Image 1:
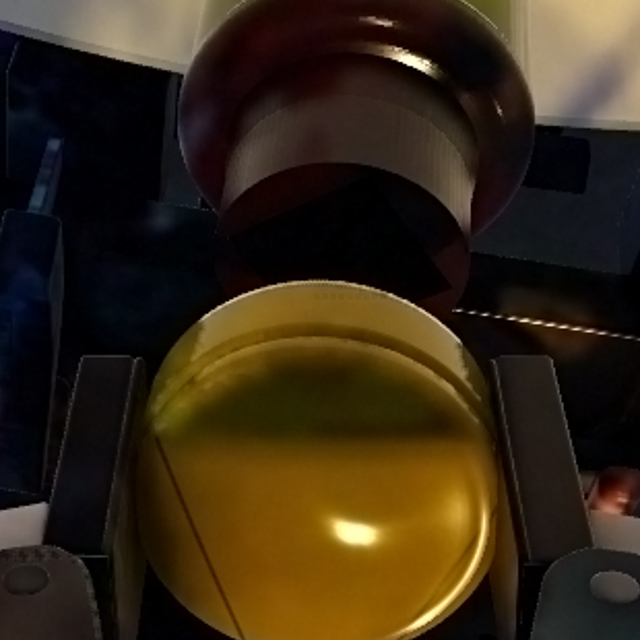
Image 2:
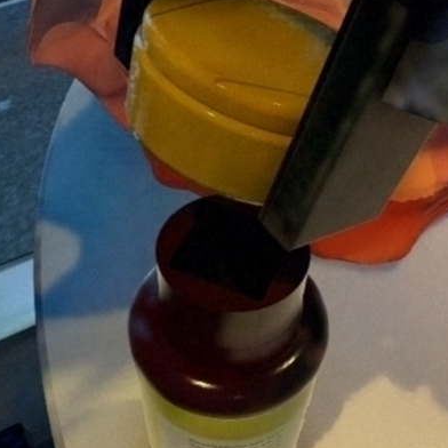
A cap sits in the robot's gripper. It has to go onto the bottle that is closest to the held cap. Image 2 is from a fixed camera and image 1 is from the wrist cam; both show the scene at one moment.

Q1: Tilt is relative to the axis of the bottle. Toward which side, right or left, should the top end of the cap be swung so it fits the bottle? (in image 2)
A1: left
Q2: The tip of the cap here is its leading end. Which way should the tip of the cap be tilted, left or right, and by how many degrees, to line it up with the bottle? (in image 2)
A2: Right, 15 degrees
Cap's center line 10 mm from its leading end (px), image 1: (317, 484)
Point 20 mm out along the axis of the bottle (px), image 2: (237, 177)
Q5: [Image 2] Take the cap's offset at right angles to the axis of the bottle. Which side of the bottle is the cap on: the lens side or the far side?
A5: the far side
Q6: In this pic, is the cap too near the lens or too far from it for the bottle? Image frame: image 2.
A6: Too far
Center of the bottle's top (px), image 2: (234, 247)
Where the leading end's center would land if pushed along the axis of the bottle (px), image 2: (235, 245)
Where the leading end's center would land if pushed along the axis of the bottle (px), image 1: (337, 258)
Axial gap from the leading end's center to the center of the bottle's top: 30.7 mm
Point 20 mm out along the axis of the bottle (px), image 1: (328, 373)
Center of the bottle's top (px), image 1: (339, 262)
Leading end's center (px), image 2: (242, 129)
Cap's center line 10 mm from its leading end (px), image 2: (260, 77)
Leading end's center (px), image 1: (318, 435)
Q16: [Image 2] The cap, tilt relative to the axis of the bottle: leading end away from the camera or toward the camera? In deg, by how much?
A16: Toward, 7°
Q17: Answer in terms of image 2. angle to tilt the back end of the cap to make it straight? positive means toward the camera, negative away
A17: +7°
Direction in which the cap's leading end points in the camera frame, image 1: [0.10, -0.46, 0.88]
